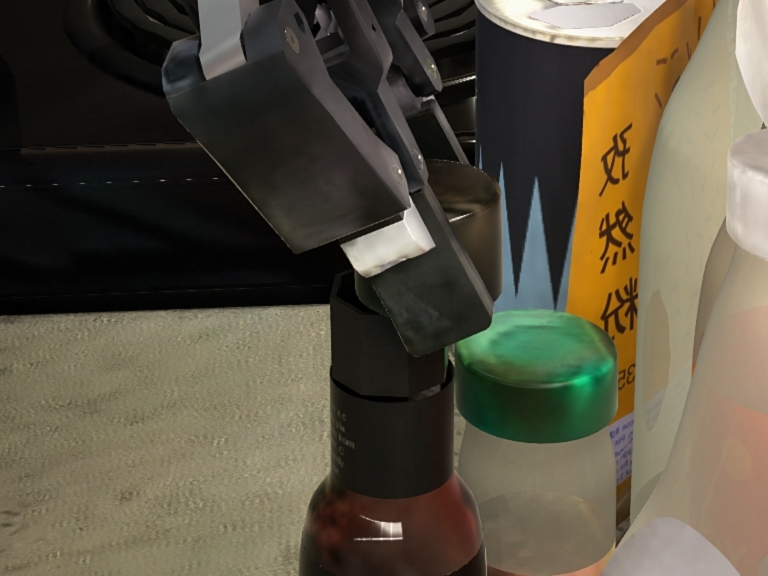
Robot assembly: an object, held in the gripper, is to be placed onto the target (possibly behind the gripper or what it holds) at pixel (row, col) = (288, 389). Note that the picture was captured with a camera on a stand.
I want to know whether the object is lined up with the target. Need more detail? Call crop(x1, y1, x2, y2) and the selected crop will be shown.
crop(290, 170, 620, 500)
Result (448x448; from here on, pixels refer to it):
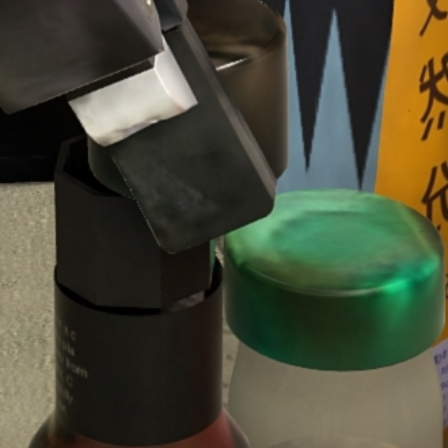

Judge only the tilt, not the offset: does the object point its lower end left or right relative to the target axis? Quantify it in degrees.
1.1° right

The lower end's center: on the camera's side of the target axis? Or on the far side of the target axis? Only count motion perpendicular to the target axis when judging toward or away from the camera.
camera's side

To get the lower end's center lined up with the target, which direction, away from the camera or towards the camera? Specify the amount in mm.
8 mm away
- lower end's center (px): (189, 159)
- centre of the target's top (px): (135, 160)
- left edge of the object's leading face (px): (88, 161)
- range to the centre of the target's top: 63.7 cm
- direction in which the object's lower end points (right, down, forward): [0.03, 0.88, 0.47]
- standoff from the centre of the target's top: 5 mm
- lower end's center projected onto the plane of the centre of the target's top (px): (189, 182)
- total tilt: 1.1°
